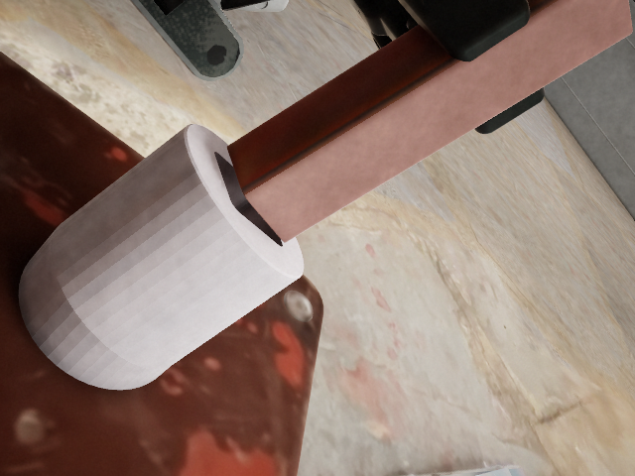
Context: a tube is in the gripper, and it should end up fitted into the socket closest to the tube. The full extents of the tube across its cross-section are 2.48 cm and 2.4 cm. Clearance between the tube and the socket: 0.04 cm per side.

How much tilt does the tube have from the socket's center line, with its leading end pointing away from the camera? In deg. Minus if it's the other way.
-4
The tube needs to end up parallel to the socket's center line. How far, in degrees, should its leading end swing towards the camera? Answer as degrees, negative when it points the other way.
-4
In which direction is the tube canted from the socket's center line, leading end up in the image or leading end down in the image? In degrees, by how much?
up, 4°
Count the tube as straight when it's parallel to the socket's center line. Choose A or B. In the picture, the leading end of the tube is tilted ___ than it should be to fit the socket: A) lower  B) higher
B
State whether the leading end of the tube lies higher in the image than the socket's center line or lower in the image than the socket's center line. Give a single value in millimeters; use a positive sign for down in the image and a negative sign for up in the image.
0.1
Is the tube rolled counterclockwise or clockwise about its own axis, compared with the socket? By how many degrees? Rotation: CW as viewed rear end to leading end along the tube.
clockwise, 3°
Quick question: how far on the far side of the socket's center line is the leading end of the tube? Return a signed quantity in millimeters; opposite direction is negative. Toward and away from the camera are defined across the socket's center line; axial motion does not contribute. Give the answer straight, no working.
0.0
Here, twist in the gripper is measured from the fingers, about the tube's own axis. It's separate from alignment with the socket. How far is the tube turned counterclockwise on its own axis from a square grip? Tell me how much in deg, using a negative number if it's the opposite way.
-8
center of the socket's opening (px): (248, 199)
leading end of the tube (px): (255, 194)
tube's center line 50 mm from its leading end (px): (409, 99)
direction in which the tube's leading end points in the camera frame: [-0.85, 0.51, 0.13]
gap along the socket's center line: 2.4 mm
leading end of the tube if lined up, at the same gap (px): (255, 194)
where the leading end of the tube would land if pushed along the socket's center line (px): (249, 199)
